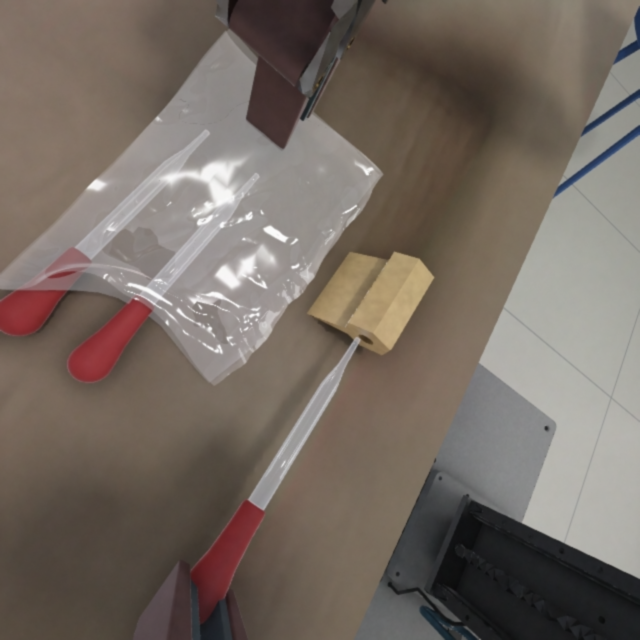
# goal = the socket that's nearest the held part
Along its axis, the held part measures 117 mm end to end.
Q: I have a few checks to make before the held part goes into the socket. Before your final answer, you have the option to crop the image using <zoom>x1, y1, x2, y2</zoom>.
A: <zoom>300, 300, 400, 400</zoom>
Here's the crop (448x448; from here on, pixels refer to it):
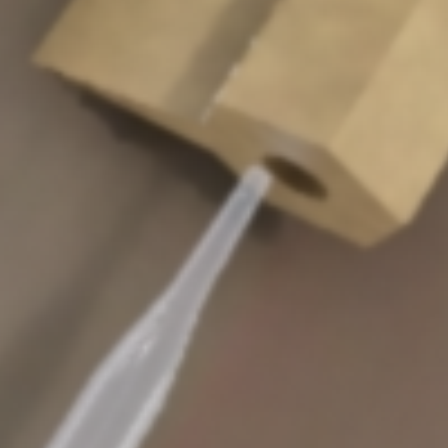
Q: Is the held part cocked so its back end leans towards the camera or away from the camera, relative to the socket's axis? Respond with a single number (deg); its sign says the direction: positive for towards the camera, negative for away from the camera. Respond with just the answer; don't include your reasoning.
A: 7
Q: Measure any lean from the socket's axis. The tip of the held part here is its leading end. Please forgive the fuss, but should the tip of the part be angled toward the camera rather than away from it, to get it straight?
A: Yes
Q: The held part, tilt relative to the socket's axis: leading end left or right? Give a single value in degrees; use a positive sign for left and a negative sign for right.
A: 1
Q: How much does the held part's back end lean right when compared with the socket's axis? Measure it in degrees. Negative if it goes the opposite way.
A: 1
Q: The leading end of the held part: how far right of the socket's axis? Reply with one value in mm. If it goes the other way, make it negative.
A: -3
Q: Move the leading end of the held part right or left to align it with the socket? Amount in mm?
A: right, 3 mm
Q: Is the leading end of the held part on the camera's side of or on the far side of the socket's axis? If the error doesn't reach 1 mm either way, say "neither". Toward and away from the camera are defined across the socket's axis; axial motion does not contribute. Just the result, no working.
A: far side
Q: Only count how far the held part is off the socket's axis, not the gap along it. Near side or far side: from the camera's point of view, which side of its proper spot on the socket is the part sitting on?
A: Far side
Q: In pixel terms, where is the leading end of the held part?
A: (260, 174)
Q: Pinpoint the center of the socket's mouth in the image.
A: (295, 177)
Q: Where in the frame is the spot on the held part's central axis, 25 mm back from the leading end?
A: (133, 379)
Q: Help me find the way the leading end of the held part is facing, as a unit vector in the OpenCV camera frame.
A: [0.52, -0.75, 0.40]
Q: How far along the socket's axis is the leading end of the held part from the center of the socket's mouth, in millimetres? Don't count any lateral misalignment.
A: 1 mm
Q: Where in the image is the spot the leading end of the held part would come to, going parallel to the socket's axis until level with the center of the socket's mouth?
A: (265, 166)
